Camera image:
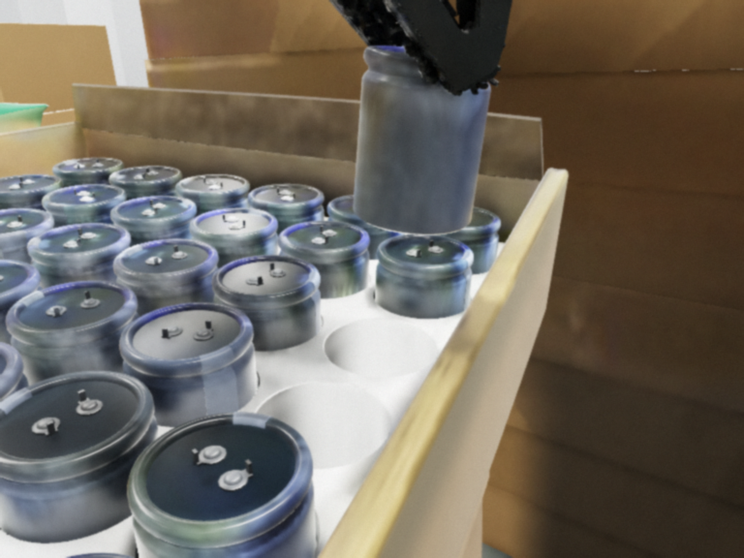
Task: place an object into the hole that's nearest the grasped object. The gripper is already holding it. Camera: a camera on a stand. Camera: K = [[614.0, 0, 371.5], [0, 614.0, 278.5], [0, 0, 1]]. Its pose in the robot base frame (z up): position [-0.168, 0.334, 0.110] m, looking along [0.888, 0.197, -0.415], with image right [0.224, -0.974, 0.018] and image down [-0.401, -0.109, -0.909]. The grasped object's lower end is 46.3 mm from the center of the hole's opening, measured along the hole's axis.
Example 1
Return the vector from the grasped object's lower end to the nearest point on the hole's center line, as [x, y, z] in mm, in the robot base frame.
[-5.8, 7.9, 0.0]
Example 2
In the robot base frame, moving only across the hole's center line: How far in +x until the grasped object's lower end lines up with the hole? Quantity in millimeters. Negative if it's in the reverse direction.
-6
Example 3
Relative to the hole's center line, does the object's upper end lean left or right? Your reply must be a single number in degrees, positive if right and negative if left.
4
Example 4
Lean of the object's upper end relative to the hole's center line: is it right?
yes
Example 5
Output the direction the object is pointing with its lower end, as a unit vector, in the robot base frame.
[-0.03, 0.06, -1.00]
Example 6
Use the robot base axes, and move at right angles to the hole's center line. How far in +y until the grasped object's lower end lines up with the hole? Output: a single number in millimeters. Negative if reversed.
8
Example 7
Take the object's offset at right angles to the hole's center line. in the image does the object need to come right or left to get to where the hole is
left
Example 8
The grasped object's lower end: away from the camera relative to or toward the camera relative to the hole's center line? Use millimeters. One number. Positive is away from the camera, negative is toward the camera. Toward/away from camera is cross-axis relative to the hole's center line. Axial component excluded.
4
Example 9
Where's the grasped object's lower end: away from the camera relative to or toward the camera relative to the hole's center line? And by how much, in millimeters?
4 mm away
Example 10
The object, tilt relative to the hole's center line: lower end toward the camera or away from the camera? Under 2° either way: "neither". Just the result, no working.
neither
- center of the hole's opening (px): x=380, y=345
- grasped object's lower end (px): x=411, y=215
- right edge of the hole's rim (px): x=437, y=347
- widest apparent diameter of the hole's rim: 112 px
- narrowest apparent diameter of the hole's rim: 58 px
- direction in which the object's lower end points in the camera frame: [-0.08, 0.91, 0.40]
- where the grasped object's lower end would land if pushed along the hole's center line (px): x=405, y=339
